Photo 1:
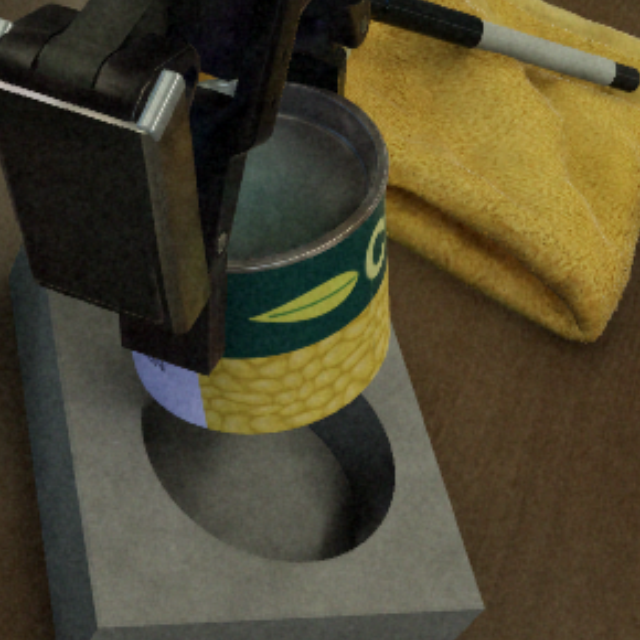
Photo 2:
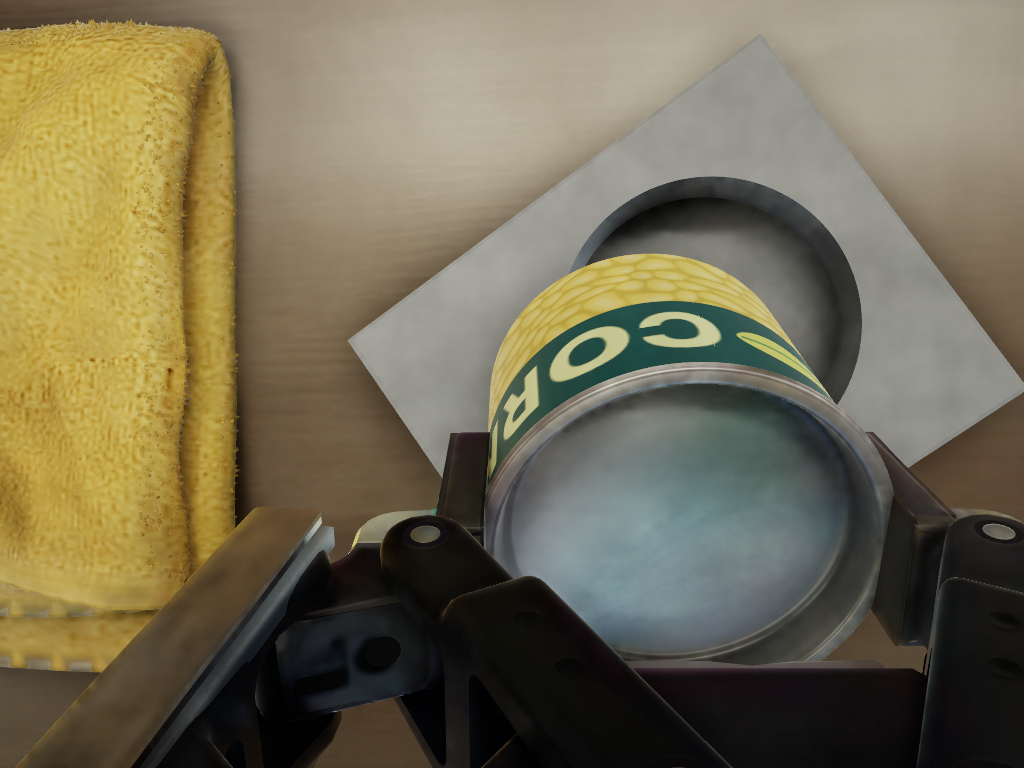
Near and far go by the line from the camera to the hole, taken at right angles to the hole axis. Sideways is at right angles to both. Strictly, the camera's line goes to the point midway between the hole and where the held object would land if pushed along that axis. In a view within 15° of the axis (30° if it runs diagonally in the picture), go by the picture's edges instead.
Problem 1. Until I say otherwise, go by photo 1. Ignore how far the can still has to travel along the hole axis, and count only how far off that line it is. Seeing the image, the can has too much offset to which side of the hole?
The left
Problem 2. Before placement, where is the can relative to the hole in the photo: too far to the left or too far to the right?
It's too far to the left.
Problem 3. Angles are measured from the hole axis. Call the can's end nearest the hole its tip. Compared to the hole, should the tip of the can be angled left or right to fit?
Left.
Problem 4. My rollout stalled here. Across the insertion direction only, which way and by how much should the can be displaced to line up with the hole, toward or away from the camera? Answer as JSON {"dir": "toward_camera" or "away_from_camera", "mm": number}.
{"dir": "toward_camera", "mm": 14}
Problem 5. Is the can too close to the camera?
No.
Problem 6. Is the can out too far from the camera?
Yes
